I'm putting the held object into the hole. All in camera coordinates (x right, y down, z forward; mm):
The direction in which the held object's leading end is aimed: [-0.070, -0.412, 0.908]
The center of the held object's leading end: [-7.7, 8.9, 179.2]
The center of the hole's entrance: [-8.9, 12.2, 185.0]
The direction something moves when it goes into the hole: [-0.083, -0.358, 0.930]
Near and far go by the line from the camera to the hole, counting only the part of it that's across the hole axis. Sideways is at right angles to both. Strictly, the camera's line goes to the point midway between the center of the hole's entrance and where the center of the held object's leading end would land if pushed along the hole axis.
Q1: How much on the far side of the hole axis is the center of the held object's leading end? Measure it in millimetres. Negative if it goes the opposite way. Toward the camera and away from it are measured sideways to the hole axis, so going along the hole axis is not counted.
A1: -5
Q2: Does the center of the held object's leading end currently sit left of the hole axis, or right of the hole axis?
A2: Right
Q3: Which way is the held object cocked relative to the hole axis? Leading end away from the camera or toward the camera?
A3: Toward
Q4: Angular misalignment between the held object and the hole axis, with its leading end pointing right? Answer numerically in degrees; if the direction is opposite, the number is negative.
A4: 1
